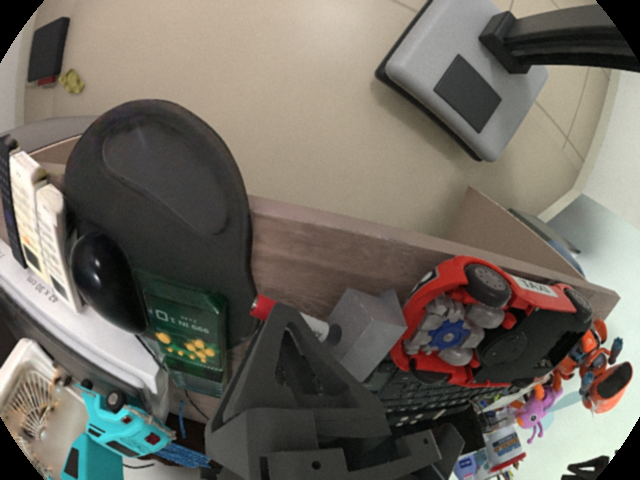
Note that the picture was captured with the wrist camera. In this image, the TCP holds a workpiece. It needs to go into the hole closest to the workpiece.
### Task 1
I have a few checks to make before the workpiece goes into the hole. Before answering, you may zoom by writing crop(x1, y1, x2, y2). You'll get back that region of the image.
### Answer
crop(230, 260, 370, 400)
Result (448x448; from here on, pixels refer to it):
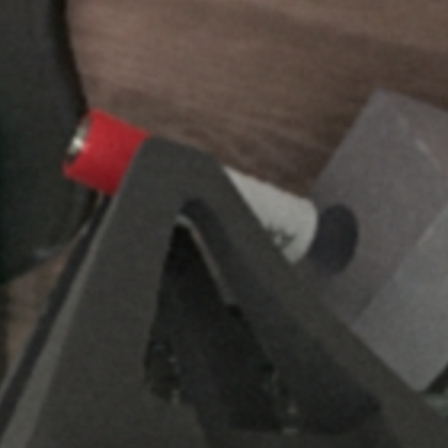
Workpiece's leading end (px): (298, 233)
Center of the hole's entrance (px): (333, 240)
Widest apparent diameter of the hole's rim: 75 px
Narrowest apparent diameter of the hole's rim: 46 px
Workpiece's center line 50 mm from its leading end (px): (72, 138)
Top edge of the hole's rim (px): (341, 203)
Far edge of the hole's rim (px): (311, 236)
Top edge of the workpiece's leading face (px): (310, 201)
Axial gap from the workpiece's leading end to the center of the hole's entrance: 9 mm
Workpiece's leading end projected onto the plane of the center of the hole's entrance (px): (334, 240)
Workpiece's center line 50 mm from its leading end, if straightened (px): (68, 177)
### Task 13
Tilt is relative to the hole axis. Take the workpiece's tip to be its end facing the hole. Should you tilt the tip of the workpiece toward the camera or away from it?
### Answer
away
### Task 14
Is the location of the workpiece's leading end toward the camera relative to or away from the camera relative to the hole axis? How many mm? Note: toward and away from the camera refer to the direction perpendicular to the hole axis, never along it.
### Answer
0 mm
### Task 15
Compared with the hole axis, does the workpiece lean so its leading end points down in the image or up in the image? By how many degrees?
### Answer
Down, 8°
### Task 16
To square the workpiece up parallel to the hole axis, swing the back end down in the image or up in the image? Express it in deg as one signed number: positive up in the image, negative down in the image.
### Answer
-8
